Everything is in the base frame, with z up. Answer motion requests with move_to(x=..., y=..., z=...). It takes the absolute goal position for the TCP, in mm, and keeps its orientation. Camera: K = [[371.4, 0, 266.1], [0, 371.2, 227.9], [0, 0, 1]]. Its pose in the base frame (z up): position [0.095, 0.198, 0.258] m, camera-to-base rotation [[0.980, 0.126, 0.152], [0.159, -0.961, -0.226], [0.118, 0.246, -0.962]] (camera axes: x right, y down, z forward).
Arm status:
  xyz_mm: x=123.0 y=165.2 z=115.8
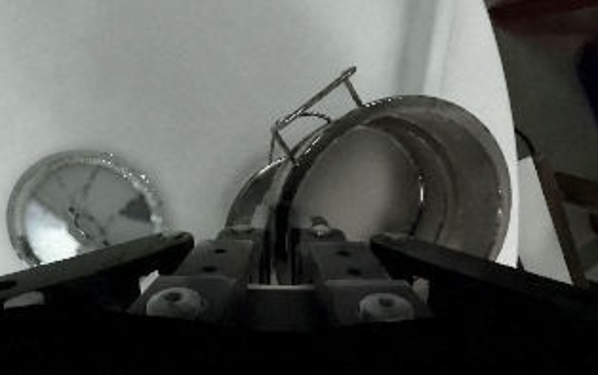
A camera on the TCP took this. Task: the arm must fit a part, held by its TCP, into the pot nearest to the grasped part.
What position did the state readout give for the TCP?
x=123.0 y=165.2 z=115.8
